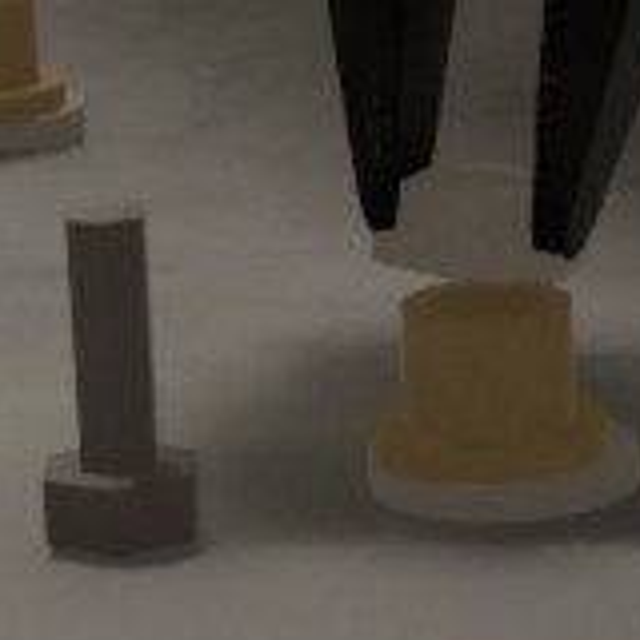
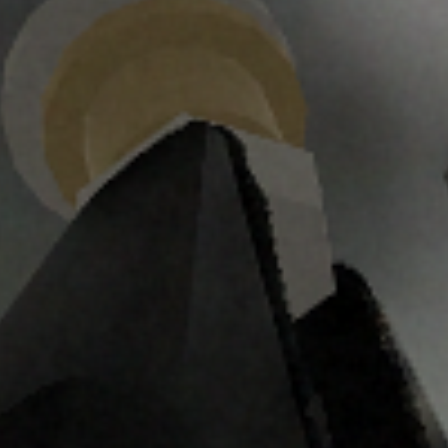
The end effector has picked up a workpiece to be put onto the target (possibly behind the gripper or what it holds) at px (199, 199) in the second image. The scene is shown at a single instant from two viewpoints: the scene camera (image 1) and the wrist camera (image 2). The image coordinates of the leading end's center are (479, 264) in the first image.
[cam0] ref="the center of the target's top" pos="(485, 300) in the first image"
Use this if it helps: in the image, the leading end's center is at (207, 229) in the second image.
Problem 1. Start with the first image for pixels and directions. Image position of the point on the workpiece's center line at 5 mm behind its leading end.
(486, 178)

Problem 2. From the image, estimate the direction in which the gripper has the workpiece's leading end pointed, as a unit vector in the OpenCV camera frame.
[-0.05, 0.96, 0.29]

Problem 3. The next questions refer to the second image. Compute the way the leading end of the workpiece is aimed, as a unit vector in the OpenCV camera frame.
[-0.08, -0.57, 0.82]

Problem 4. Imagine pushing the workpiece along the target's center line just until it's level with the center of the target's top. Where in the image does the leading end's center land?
(200, 206)

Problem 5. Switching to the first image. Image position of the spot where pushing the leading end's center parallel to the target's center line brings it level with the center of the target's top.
(480, 299)

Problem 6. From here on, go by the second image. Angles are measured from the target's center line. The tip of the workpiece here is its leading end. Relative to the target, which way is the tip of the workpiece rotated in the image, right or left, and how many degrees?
Right, 8.2 degrees

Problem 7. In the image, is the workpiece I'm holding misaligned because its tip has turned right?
Yes

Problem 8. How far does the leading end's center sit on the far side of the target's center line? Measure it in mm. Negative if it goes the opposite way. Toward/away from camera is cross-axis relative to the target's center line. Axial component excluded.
0
